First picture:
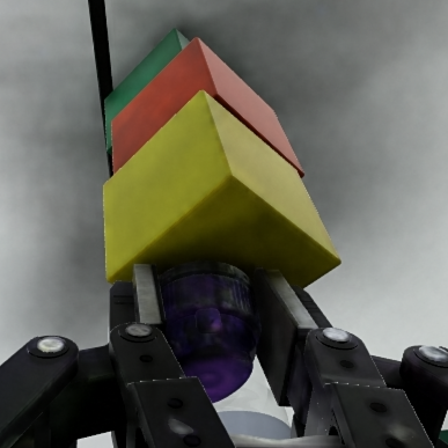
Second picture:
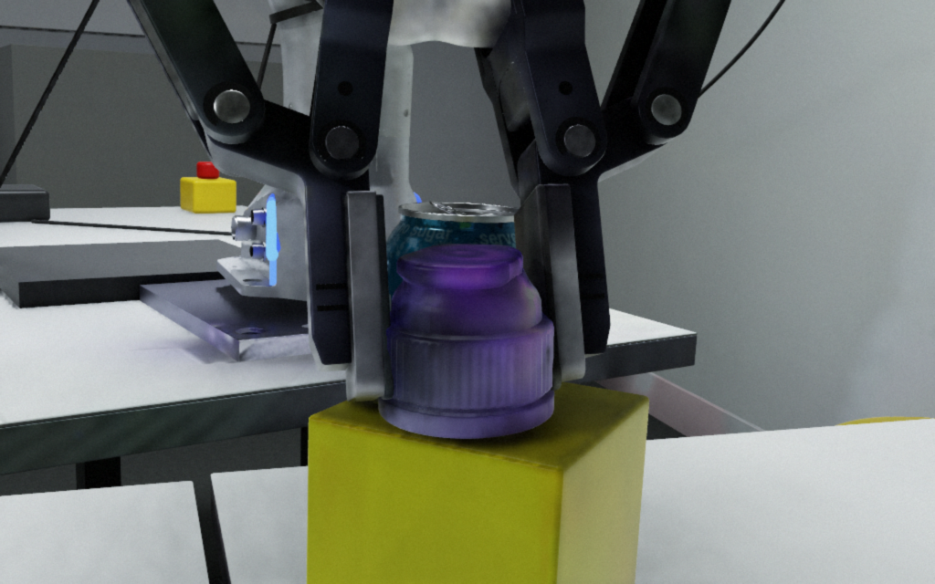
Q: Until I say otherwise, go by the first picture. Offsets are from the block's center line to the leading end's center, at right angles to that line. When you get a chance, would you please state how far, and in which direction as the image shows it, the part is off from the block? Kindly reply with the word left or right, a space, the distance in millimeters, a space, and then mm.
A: left 8.4 mm

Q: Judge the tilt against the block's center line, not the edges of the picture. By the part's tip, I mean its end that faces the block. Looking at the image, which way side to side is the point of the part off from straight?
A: Right

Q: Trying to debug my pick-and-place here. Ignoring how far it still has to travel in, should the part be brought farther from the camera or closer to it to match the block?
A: Closer
